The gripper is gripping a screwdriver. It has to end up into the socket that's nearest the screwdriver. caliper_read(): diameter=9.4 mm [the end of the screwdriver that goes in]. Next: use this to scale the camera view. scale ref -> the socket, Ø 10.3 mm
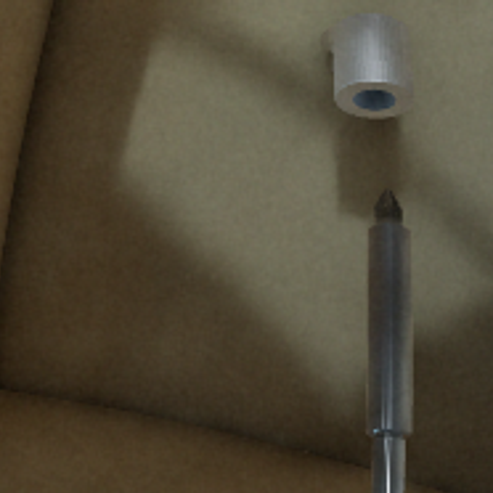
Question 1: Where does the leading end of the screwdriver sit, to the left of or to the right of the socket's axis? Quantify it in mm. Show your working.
Leading end at x=387, y=189, socket at x=374, y=100
Gap along the axis ≈ 29.8 mm
Pushed straight in, it lands at x=383, y=85
Its miss has a component of 9.8 px right
Scale that way ≈ 4.34 px/mm
Offset = 9.8 / 4.34 = 2.3 mm
Answer: 2.3 mm right

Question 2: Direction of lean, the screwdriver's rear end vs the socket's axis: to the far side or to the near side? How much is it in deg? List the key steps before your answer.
If it were straight, the screwdriver would be seen about 64° from end-on
It's seen about 60° from end-on
Its rear end leans 64 - 60 = 4° to the near side, so its leading end points to the far side
Answer: 4° to the near side

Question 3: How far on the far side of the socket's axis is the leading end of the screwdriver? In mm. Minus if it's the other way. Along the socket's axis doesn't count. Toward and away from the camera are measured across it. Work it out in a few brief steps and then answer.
Leading end at x=387, y=189, socket at x=374, y=100
Gap along the axis ≈ 29.8 mm
Pushed straight in, it lands at x=383, y=85
Its miss has a component of 15.2 px to the near side
Scale that way ≈ 2.09 px/mm
Offset = 15.2 / 2.09 = 7.3 mm
Answer: -7.3

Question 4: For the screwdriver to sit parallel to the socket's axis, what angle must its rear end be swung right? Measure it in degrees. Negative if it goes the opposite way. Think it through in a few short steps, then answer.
Leading end at x=387, y=189
50 mm back along its center line: x=389, y=394
If it were straight, that would be at x=390, y=398
The difference has a component of 1.0 px left
At about 4.8 px/mm, that's 1.0 / 4.8 = 0.2 mm
Its rear end leans asin(0.2 / 50) = 0° that way
Answer: 0

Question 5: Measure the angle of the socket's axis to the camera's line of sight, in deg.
57

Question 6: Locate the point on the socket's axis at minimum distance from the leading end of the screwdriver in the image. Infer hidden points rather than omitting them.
x=377, y=202

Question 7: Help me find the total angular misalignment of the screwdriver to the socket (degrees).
4
